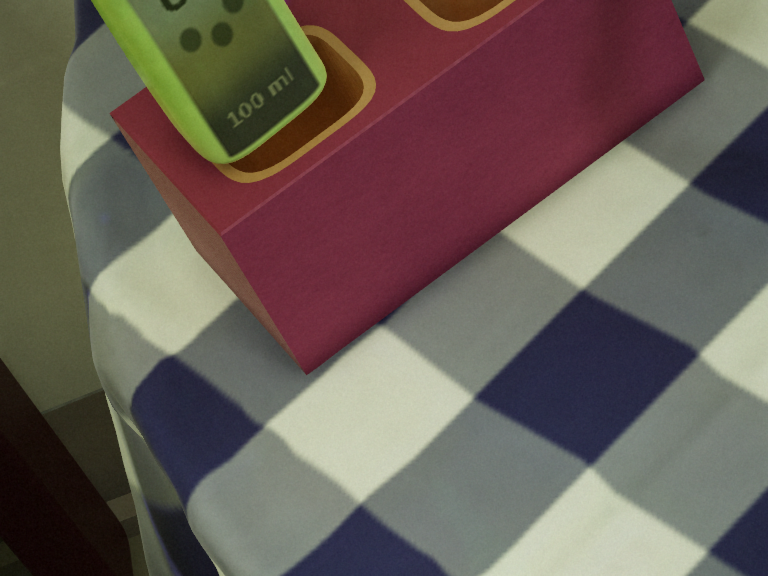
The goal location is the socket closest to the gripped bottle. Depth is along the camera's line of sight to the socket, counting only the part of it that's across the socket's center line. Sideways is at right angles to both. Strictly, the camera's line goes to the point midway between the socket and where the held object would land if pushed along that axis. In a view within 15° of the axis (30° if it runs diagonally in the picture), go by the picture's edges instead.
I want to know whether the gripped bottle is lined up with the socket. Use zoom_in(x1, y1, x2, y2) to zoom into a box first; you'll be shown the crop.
zoom_in(30, 0, 450, 420)
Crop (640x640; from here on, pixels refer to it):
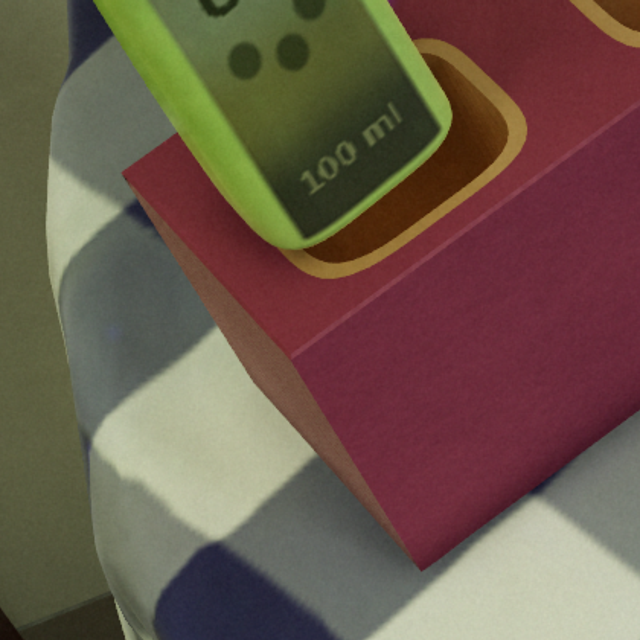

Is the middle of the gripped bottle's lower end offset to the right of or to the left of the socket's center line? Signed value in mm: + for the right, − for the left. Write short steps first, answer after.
Leading end at (333, 146), socket at (378, 156)
Gap along the axis ≈ 3.1 mm
Pushed straight in, it lands at (339, 158)
Its miss has a component of 34.5 px to the left
Scale that way ≈ 5.85 px/mm
Offset = 34.5 / 5.85 = 5.9 mm
Final answer: -5.9

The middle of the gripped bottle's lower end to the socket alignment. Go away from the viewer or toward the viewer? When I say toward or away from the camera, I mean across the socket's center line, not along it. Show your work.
Leading end at (333, 146), socket at (378, 156)
Gap along the axis ≈ 3.1 mm
Pushed straight in, it lands at (339, 158)
Its miss has a component of 17.5 px away from the viewer
Scale that way ≈ 3.7 px/mm
Offset = 17.5 / 3.7 = 4.7 mm
Final answer: toward

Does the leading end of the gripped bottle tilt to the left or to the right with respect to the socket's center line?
right

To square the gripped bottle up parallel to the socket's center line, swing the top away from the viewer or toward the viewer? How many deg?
2 degrees away

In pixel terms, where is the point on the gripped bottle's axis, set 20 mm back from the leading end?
(282, 71)

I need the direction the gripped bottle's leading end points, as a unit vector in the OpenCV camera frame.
[0.39, 0.58, 0.71]
